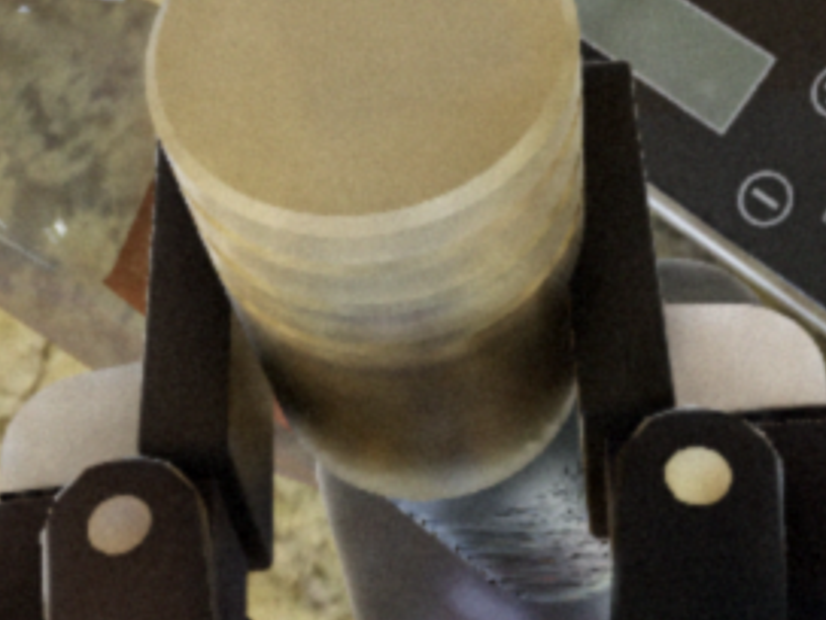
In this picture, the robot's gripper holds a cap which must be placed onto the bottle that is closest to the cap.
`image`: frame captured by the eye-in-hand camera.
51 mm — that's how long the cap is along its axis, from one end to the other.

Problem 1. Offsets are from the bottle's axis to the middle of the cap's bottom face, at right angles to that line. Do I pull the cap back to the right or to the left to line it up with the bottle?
left
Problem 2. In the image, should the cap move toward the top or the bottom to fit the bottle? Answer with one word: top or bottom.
top
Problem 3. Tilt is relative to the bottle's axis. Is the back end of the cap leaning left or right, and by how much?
Right, 9°
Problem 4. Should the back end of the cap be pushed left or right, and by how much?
Left, 9°
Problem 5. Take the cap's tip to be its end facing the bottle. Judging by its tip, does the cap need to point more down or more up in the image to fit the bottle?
up
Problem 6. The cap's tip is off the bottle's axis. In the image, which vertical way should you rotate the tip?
Up
